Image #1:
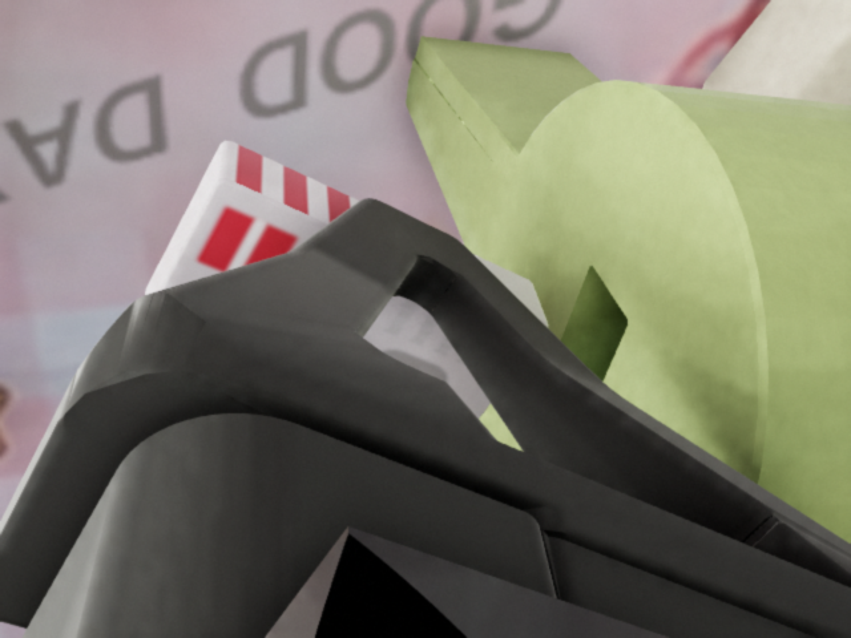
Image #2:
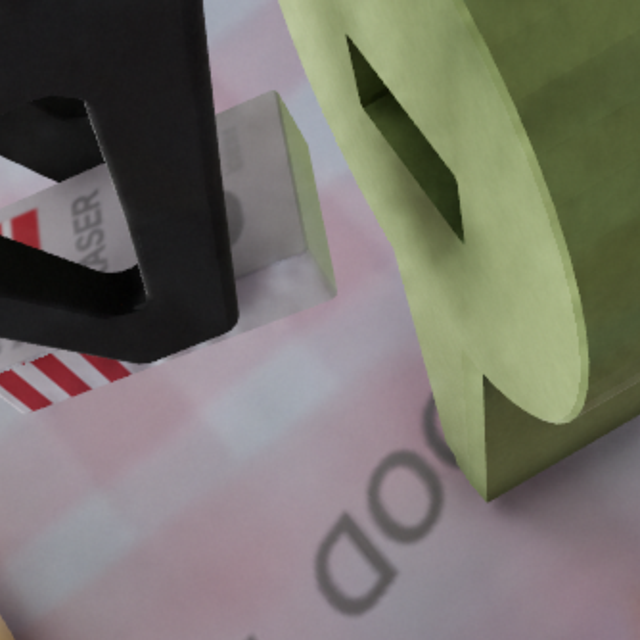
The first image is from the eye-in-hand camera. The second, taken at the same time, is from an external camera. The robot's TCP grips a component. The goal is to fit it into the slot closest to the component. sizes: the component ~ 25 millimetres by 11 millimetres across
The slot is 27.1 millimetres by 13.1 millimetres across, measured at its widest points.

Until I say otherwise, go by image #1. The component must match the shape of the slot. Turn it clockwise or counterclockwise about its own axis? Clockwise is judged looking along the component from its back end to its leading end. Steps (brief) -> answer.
Across its leading end, its midline runs from x=445, y=432 to x=543, y=303
Matched to the slot, that would run from x=445, y=430 to x=544, y=305
So it's rolled about 2° counterclockwise
So: Clockwise

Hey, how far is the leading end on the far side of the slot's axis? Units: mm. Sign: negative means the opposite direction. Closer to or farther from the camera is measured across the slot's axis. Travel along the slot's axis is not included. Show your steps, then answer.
Image #1: leading end at x=492, y=370, slot at x=578, y=366
Image #2: leading end at x=308, y=192, slot at x=405, y=139
Let g be the gap along the axis, d the offset away from image #1's camera, and s the offset downward in image #1
s ≈ 0.5 mm
In image #1 it looks 11.7 mm out along the axis: 0.88 g + 0.48 d = 11.7
In image #2 it looks -0.5 mm across the axis (down is positive): 0.98 d + 0.18 s = -0.5
Solving: g = 13.6 mm, d = -0.6 mm
So: -0.6

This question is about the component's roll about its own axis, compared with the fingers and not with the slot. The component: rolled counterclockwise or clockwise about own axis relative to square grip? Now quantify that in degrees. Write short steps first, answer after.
Across its leading end, its midline runs from x=445, y=432 to x=543, y=303
Square in the fingers, that would run from x=445, y=431 to x=543, y=304
So it's rolled about 1° counterclockwise
So: 1° counterclockwise

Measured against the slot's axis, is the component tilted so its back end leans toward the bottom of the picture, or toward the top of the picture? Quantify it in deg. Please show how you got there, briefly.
Leading end at x=492, y=370
30 mm back along its center line: x=297, y=289
If it were straight, that would be at x=277, y=372
The difference has a component of 82.4 px toward the top of the picture
At about 7.83 px/mm, that's 82.4 / 7.83 = 10.5 mm
Its back end leans asin(10.5 / 30) = 20° that way, so its leading end points toward the bottom of the picture
So: 20° up

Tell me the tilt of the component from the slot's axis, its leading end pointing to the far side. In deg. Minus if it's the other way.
5

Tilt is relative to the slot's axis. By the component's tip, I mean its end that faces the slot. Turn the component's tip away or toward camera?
toward

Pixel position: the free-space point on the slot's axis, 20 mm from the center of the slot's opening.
x=448, y=367

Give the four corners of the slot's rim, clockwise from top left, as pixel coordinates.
x=590, y=263, x=629, y=321, x=566, y=465, x=535, y=404

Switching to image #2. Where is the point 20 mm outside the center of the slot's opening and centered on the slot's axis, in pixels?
x=265, y=222

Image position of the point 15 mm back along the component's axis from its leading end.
x=199, y=236

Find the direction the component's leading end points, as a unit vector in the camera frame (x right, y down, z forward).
[0.92, -0.27, -0.30]

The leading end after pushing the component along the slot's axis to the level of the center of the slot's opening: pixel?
x=404, y=135

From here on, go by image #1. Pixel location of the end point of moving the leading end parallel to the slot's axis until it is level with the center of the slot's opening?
x=580, y=369

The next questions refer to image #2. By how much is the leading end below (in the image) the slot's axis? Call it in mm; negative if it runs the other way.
-0.5
